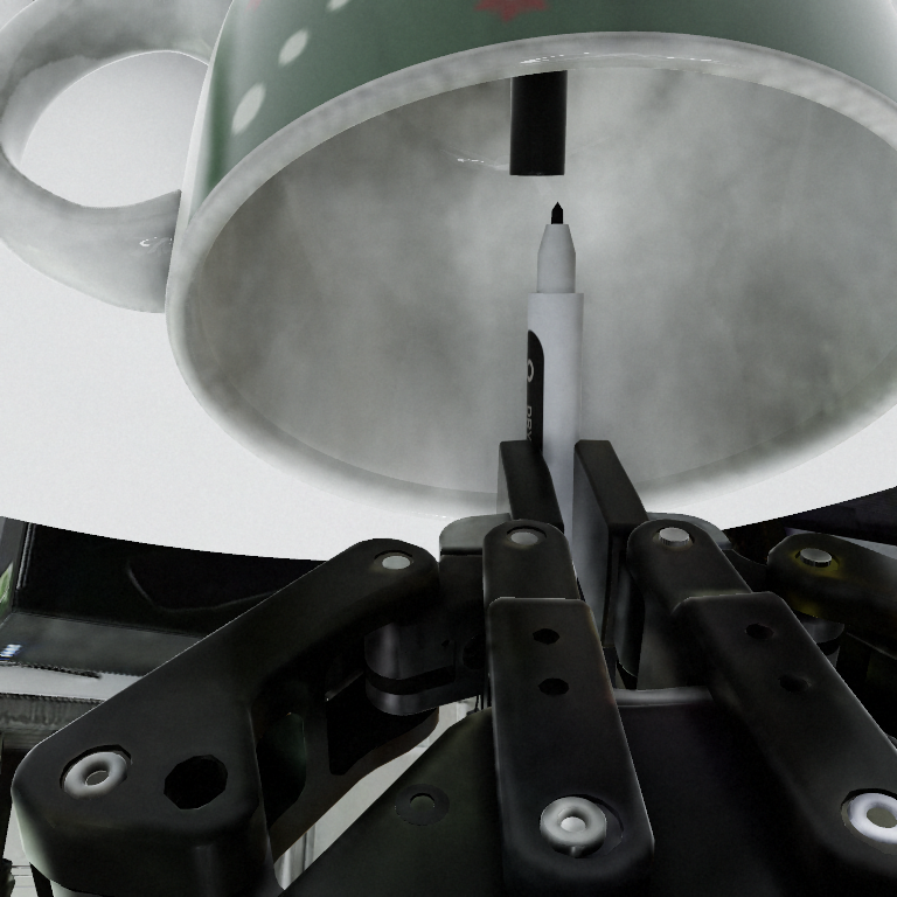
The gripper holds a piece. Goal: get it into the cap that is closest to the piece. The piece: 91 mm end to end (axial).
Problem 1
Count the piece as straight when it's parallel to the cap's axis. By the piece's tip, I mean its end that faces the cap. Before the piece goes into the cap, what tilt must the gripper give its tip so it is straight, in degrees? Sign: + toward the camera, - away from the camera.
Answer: +5°
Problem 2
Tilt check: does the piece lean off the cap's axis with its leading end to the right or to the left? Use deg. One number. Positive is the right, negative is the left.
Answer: -1
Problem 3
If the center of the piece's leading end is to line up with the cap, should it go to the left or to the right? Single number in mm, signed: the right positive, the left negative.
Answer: -3.8
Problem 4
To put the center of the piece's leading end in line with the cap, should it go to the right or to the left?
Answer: Left
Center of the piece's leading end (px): (557, 201)
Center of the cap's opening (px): (537, 175)
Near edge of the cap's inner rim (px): (536, 175)
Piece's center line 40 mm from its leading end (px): (553, 424)
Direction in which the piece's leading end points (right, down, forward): [0.00, -0.98, -0.19]
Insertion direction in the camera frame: [0.00, -0.96, -0.27]
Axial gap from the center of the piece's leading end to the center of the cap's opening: 4.5 mm
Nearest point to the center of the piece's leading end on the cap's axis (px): (536, 200)
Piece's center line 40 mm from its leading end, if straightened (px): (550, 421)
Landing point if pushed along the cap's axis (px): (558, 174)
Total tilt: 5 degrees
